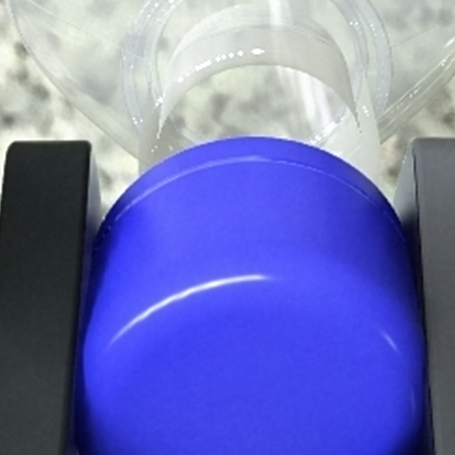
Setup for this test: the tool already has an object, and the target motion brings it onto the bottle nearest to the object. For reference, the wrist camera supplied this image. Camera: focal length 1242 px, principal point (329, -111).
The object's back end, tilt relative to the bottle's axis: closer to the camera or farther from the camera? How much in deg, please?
0°
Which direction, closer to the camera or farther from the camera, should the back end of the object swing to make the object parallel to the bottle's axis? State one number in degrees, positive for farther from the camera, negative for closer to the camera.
0
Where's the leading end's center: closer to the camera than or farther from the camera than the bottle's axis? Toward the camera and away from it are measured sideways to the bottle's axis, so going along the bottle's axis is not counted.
Farther
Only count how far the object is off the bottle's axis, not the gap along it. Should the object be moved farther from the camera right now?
No
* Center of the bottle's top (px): (260, 160)
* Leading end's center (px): (250, 281)
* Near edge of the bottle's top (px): (257, 47)
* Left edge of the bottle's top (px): (136, 165)
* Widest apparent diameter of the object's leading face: 325 px
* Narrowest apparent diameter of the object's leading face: 281 px
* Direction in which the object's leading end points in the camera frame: [-0.08, -0.28, 0.96]
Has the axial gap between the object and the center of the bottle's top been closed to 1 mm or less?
No
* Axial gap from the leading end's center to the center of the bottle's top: 1.59 cm
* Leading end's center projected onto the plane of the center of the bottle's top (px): (249, 192)
